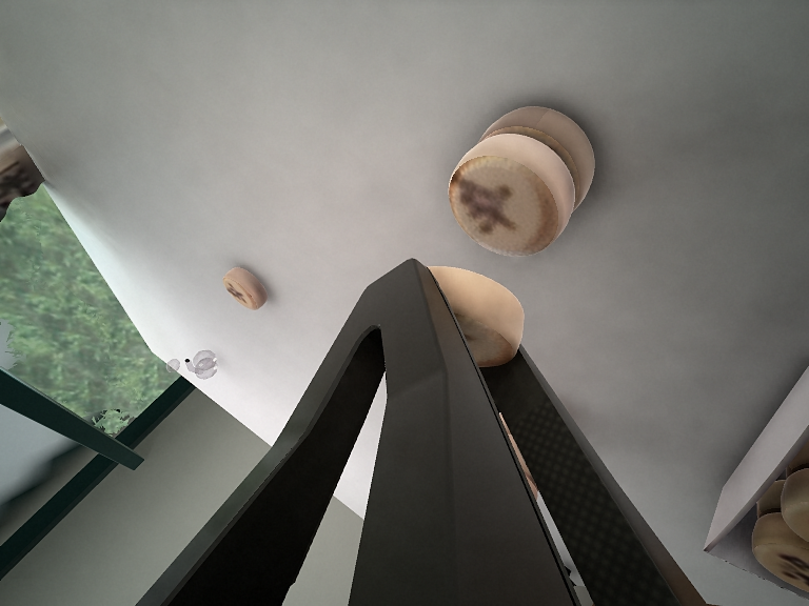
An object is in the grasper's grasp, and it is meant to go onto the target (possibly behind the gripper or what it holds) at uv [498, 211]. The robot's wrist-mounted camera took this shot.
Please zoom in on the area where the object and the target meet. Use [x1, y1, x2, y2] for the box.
[350, 40, 710, 400]
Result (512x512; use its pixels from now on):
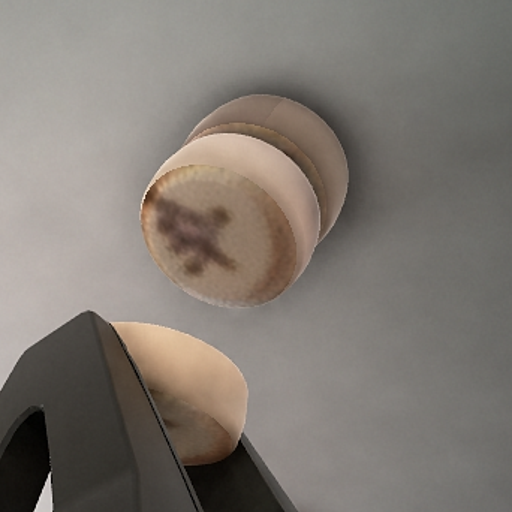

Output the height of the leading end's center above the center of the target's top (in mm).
18.9 mm

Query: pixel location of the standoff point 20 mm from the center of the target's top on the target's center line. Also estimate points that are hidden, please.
x=146, y=329

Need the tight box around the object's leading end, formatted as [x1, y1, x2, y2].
[71, 315, 249, 411]

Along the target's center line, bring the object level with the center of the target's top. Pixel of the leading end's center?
x=214, y=289

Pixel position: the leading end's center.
x=157, y=368

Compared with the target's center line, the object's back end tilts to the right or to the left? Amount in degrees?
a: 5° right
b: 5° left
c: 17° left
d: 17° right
d

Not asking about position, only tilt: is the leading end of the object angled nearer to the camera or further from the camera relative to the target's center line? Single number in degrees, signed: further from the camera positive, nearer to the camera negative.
-6

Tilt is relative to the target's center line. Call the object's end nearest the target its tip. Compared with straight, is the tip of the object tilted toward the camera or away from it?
The tip is tilted 6° toward the camera.

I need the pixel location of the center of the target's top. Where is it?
x=212, y=244

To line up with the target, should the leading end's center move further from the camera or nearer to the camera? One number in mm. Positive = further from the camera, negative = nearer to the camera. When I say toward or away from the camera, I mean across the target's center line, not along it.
-7.4
